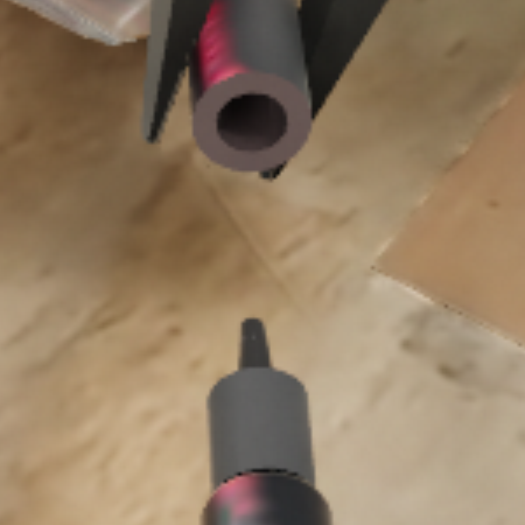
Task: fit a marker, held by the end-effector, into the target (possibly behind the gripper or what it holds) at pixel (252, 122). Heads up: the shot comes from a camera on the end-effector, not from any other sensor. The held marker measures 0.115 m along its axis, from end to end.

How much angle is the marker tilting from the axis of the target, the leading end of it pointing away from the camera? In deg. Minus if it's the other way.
-7
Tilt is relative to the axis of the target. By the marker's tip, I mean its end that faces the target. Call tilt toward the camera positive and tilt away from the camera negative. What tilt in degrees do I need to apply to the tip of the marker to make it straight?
-7°
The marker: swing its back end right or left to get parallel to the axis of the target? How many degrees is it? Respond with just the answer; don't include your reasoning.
1° right
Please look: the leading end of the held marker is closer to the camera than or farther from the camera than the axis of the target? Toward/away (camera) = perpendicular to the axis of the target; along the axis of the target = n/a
farther
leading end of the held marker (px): (252, 324)
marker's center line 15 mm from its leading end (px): (258, 419)
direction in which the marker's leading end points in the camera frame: [-0.02, -0.71, 0.71]
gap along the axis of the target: 32 mm
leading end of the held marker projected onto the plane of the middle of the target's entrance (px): (237, 169)
